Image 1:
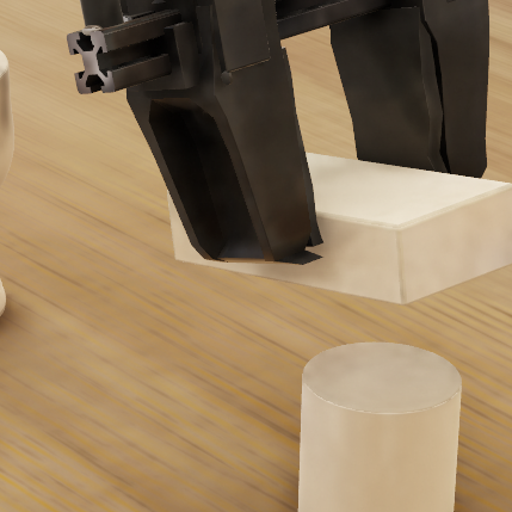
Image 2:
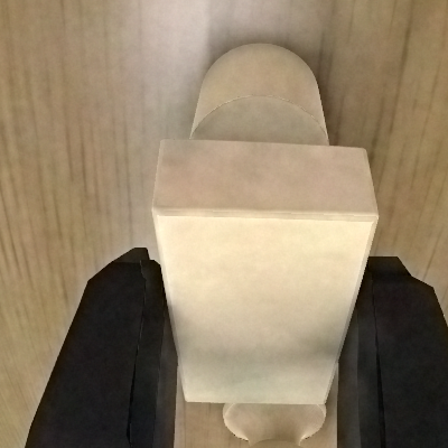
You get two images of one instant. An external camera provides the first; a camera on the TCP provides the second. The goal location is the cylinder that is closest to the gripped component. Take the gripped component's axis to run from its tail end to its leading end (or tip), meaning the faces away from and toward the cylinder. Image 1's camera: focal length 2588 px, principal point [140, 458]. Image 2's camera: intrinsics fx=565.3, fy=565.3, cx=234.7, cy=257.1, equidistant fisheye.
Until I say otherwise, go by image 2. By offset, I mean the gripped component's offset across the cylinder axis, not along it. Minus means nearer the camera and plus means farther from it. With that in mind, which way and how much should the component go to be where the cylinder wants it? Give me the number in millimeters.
-10 mm
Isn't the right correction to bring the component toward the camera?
Yes
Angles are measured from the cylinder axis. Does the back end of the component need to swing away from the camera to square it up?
No
